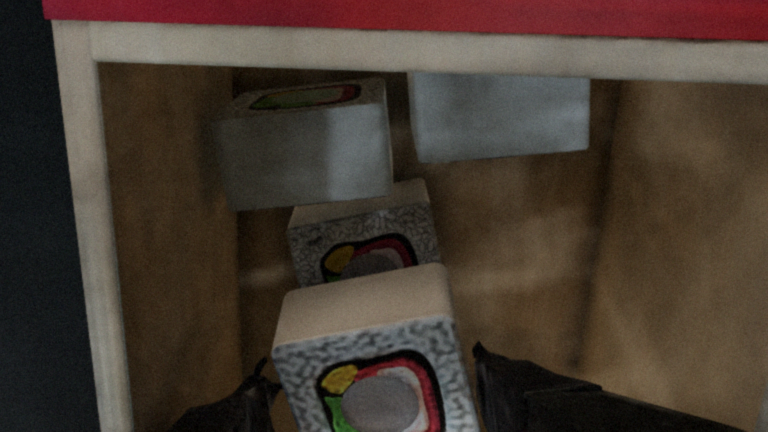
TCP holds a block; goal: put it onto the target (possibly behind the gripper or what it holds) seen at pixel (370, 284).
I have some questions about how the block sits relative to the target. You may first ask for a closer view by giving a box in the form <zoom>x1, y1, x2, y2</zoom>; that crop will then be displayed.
<zoom>190, 102, 520, 432</zoom>
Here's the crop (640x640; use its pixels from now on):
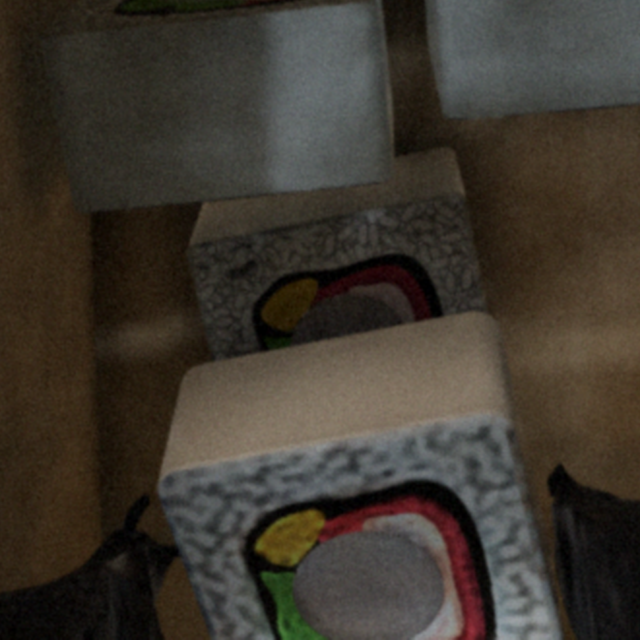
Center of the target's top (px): [350, 353]
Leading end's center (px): [370, 459]
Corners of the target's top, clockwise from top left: [177, 254], [462, 194], [514, 446], [248, 499]
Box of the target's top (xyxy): [177, 194, 514, 499]
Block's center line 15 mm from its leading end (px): [370, 545]
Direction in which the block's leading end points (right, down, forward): [0.00, -0.47, 0.88]
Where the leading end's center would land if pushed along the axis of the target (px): [369, 397]
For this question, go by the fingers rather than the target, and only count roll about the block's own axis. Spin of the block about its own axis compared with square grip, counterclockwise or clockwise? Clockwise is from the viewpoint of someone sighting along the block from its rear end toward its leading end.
Counterclockwise
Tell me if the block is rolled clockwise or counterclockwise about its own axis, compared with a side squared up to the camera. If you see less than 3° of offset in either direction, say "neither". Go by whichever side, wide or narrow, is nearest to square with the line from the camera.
Counterclockwise
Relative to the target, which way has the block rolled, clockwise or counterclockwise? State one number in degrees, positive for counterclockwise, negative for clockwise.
1
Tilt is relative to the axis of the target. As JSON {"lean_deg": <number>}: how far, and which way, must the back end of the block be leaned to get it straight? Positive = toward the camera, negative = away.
{"lean_deg": 8}
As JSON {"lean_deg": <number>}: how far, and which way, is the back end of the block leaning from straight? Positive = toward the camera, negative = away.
{"lean_deg": -8}
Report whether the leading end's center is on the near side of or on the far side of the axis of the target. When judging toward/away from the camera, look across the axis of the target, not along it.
Far side
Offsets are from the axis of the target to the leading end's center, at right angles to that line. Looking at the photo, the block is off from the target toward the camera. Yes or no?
No
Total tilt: 8°
